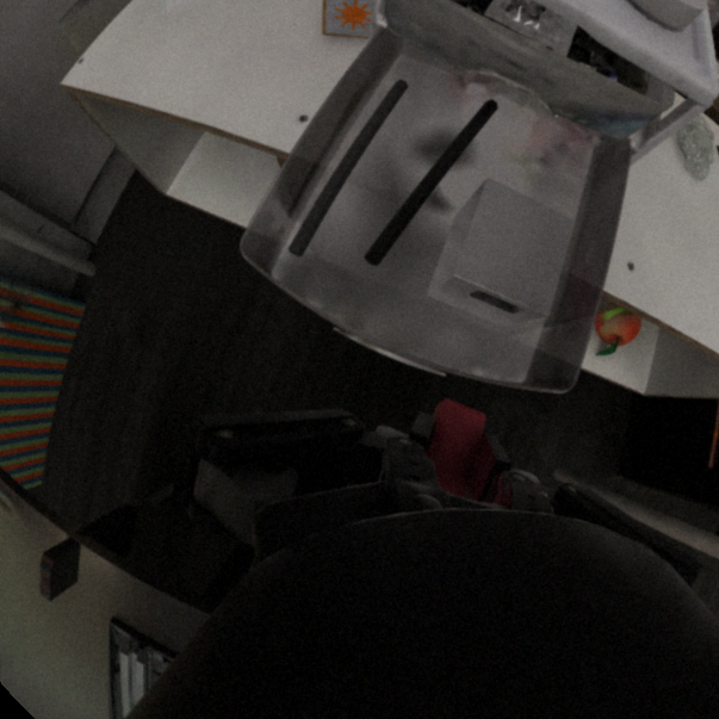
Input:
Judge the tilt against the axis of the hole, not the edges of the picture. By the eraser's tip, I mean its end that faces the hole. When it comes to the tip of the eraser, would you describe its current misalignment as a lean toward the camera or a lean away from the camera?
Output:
Away
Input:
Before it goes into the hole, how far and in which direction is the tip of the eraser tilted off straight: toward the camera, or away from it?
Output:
26° away from the camera
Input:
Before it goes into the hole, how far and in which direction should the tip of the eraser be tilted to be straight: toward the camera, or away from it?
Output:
26° toward the camera
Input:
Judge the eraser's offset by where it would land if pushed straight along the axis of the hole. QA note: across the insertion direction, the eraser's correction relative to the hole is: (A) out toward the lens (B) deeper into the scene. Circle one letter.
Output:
A
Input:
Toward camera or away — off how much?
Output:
7.7 mm away from the camera.
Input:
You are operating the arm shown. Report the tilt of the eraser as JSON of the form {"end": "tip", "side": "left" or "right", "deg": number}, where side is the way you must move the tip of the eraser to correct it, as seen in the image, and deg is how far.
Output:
{"end": "tip", "side": "right", "deg": 3}
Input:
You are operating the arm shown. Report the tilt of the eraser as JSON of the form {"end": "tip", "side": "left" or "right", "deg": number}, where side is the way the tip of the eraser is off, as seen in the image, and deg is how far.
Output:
{"end": "tip", "side": "left", "deg": 3}
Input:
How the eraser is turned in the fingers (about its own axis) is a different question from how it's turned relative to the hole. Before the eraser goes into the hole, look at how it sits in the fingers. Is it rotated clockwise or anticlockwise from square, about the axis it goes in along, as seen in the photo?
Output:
It's rotated clockwise from square.
